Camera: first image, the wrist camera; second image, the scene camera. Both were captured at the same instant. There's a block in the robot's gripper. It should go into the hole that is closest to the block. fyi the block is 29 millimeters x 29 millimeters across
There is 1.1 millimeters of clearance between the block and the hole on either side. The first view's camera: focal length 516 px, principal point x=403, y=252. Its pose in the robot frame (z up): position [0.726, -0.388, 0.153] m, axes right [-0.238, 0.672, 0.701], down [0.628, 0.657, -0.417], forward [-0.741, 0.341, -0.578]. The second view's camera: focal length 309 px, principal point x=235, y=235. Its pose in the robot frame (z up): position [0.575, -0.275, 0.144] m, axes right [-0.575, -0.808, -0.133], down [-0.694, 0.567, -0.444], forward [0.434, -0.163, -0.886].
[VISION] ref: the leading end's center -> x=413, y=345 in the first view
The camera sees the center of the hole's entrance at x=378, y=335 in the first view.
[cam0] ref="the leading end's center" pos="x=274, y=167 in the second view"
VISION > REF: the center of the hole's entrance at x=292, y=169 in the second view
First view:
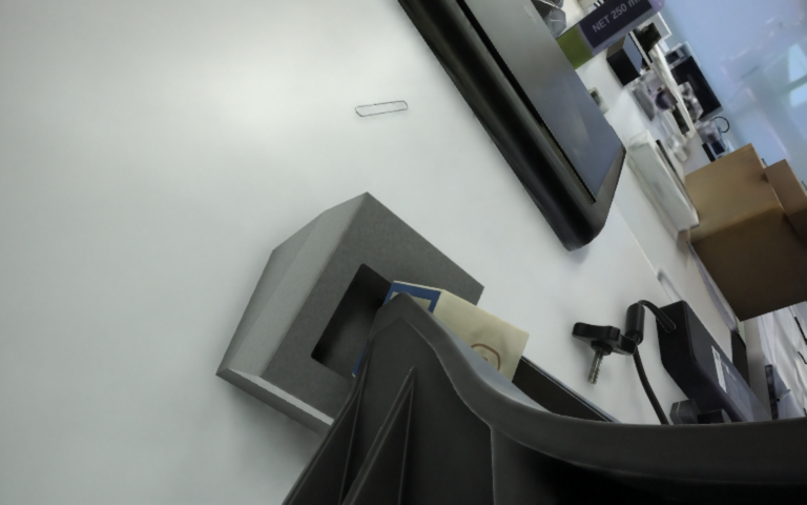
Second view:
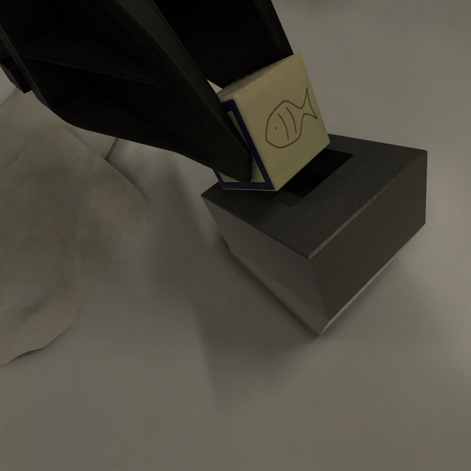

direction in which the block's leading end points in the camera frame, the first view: [-0.43, -0.03, 0.90]
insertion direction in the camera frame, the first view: [-0.54, 0.12, 0.84]
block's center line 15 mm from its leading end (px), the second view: x=256, y=127
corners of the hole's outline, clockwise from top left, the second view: x=237, y=183, x=292, y=141, x=354, y=154, x=291, y=207
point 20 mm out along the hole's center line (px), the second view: x=277, y=120
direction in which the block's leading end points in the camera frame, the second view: [0.44, 0.77, 0.46]
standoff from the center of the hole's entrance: 7 mm
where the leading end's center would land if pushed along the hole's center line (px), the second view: x=279, y=183
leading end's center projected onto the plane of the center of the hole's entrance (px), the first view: x=400, y=344
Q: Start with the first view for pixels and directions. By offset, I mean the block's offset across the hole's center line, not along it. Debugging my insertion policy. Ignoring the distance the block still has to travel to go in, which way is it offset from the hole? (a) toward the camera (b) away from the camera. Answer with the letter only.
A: b
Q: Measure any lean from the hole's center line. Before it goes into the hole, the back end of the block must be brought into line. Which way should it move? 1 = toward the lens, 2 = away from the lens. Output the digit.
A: 2
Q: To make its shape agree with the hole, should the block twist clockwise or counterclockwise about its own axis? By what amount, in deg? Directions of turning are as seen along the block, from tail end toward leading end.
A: 9° clockwise
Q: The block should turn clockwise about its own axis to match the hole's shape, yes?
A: yes
